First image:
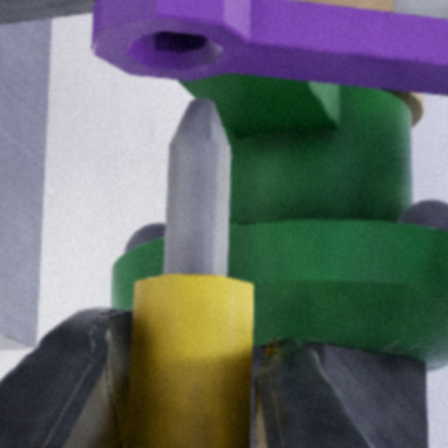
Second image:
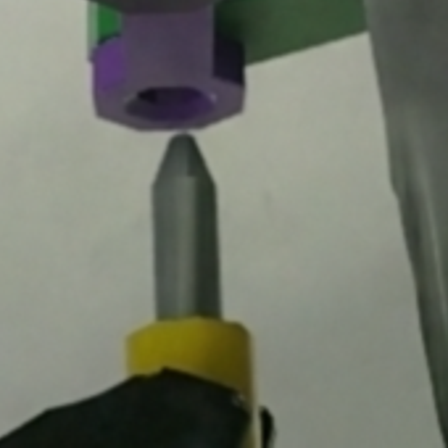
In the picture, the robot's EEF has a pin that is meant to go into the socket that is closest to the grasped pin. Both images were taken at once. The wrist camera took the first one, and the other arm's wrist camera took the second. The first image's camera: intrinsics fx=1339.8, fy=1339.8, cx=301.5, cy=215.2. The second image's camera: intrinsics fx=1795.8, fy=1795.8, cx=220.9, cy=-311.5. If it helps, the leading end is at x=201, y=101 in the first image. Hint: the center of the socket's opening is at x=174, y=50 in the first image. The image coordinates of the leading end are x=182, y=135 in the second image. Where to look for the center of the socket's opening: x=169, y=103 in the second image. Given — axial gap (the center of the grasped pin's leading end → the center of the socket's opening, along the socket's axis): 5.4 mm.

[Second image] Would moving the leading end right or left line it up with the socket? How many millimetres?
left, 1.3 mm

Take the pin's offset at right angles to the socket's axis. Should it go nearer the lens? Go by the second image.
No

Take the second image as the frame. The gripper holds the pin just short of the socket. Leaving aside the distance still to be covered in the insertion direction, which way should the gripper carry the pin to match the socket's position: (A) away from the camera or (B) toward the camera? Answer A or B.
A

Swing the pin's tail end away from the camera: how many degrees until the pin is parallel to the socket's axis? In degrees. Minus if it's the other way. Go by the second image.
-1

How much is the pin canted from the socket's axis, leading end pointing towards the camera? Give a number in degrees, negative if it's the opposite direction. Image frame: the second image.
1

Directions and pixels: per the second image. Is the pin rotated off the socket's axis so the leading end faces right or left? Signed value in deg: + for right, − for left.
0
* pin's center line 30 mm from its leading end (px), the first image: x=192, y=358
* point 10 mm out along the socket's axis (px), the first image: x=172, y=132
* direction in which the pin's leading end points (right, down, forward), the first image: [0.01, -0.96, 0.27]
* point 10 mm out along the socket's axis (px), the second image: x=172, y=186
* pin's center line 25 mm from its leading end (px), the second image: x=190, y=362
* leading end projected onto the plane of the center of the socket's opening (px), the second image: x=180, y=90
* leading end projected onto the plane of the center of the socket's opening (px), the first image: x=202, y=57
